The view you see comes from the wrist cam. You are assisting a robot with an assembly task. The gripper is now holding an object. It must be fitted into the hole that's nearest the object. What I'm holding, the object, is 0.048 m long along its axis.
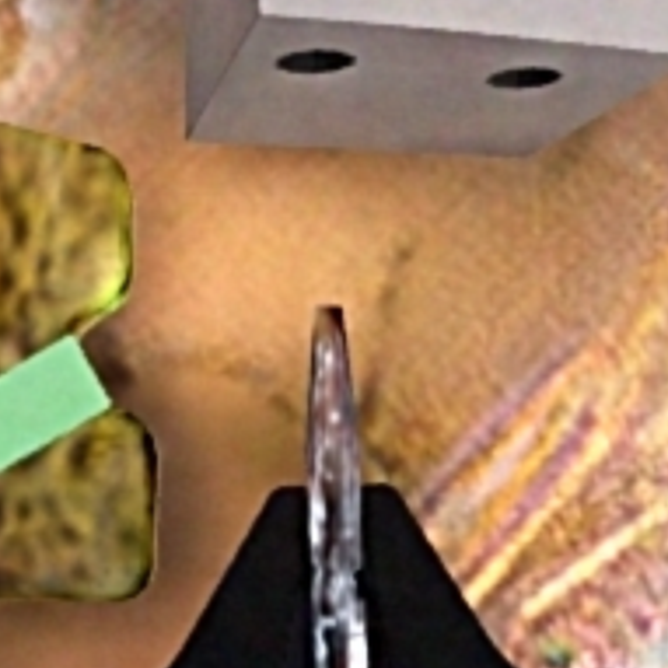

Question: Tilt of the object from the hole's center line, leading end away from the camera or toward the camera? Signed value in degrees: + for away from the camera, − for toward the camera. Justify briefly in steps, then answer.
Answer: If it were straight, the object would be seen about 82° from end-on
It's seen about 96° from end-on
Its back end leans 96 - 82 = 14° away from the camera, so its leading end points toward the camera
Answer: -14
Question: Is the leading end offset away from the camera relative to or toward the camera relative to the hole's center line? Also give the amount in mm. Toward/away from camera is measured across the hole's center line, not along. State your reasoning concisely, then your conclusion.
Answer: Leading end at (328, 304), hole at (315, 62)
Gap along the axis ≈ 23.3 mm
Pushed straight in, it lands at (321, 71)
Its miss has a component of 9.7 px away from the camera
Scale that way ≈ 3.42 px/mm
Offset = 9.7 / 3.42 = 2.8 mm
Answer: 2.8 mm away
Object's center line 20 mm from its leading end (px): (334, 507)
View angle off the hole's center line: 70°
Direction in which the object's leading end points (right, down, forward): [-0.03, -1.00, -0.04]
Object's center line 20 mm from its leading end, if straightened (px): (335, 516)
